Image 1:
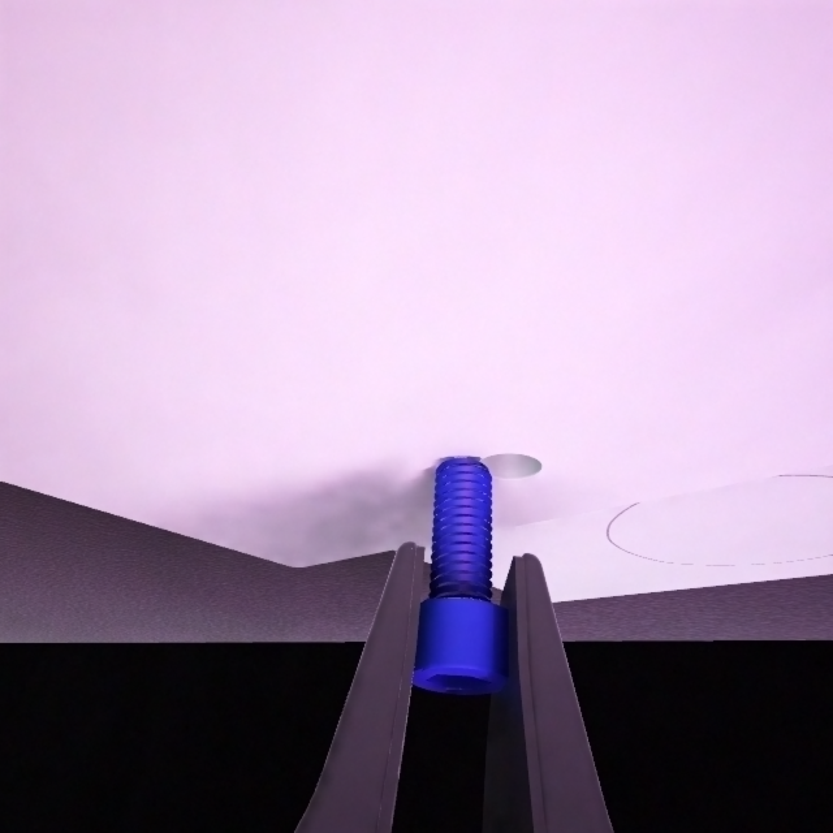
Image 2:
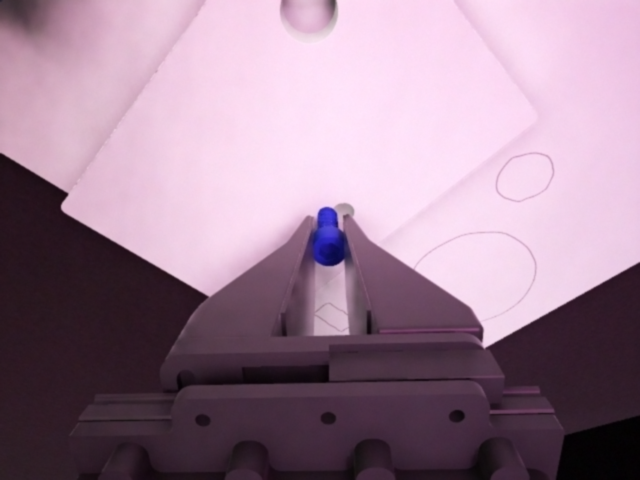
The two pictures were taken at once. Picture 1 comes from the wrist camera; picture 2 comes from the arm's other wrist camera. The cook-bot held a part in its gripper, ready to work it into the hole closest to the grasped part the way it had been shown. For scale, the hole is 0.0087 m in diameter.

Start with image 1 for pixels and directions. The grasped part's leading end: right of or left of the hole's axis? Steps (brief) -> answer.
Leading end at (463, 473), hole at (509, 467)
Gap along the axis ≈ 1.3 mm
Pushed straight in, it lands at (464, 464)
Its miss has a component of 45.5 px left
Scale that way ≈ 7.12 px/mm
Offset = 45.5 / 7.12 = 6.4 mm
Final answer: left
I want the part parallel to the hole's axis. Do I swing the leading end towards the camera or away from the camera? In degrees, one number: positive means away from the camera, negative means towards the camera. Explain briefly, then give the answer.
Leading end at (463, 473)
20 mm back along its center line: (460, 614)
If it were straight, that would be at (459, 620)
The difference has a component of 4.3 px towards the camera
At about 1.56 px/mm, that's 4.3 / 1.56 = 2.8 mm
Its tail end leans asin(2.8 / 20) = 8° that way, so its leading end points away from the camera
Final answer: -8
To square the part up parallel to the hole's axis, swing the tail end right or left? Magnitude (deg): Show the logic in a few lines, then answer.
Leading end at (463, 473)
20 mm back along its center line: (460, 614)
If it were straight, that would be at (459, 620)
The difference has a component of 1.3 px right
At about 8.11 px/mm, that's 1.3 / 8.11 = 0.2 mm
Its tail end leans asin(0.2 / 20) = 1° that way, so its leading end points left
Final answer: left, 1°
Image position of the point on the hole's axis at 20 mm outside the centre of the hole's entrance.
(510, 613)
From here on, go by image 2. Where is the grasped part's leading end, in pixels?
(327, 215)
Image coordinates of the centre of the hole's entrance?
(343, 212)
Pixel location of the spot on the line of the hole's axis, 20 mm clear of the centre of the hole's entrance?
(346, 243)
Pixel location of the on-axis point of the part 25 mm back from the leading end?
(329, 247)
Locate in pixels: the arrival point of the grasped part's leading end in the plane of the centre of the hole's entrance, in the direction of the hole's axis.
(327, 213)
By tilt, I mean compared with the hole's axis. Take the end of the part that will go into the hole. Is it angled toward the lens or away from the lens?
Away from the lens
